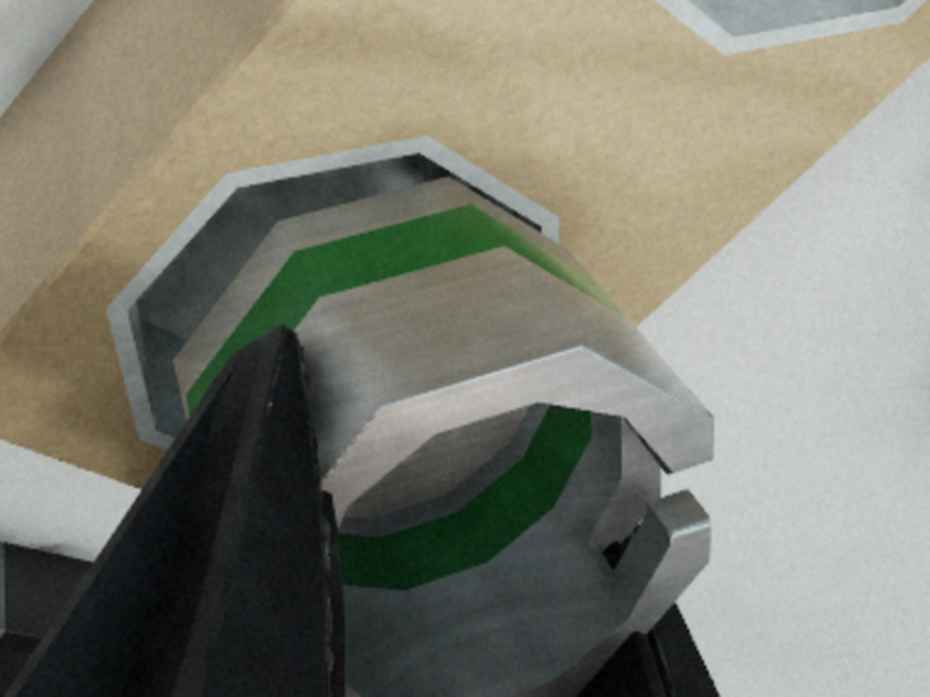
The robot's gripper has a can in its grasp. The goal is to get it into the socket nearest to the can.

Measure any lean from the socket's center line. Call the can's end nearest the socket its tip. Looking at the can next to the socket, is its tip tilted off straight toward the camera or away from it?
Its tip is tilted off away from the camera.
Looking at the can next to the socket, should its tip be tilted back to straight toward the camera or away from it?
Its tip should be tilted back toward the camera.
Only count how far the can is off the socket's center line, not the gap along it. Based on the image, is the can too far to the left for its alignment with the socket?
No
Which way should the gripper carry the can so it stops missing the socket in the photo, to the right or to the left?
It should carry it to the left.
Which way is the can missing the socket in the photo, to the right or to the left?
It's missing it to the right.
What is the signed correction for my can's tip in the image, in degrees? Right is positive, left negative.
7°
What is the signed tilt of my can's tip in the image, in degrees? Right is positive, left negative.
-7°
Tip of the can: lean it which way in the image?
Right
